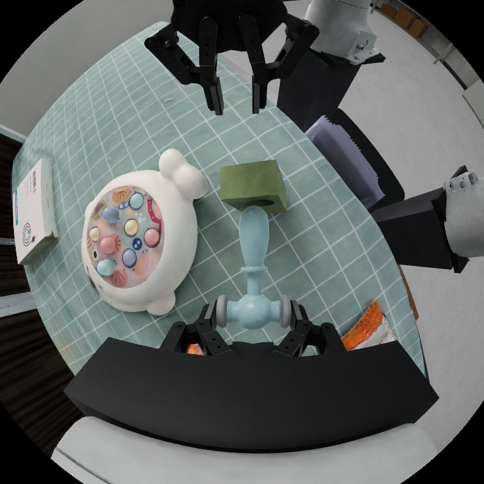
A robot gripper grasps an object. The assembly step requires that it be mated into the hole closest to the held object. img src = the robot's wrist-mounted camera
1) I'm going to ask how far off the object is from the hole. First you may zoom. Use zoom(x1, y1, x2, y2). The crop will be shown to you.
zoom(180, 160, 310, 290)
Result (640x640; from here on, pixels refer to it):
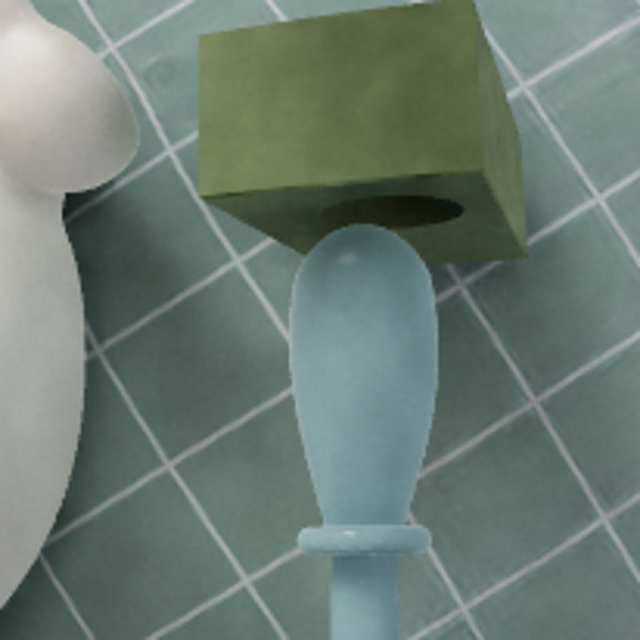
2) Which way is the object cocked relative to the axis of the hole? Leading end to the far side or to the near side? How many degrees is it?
7° to the far side
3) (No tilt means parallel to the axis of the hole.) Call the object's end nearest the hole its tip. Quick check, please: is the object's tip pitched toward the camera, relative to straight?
No
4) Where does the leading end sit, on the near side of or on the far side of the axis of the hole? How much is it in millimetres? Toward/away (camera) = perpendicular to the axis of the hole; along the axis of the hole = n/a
Can't tell exactly from this view: somewhere between 4.0 mm to the far side and 17.0 mm to the far side. A closer look or another angle would help.
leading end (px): (361, 227)
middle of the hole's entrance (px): (390, 213)
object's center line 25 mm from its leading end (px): (362, 341)
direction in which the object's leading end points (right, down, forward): [0.01, -0.99, 0.14]
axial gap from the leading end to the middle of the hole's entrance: 1.4 mm
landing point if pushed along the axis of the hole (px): (361, 221)
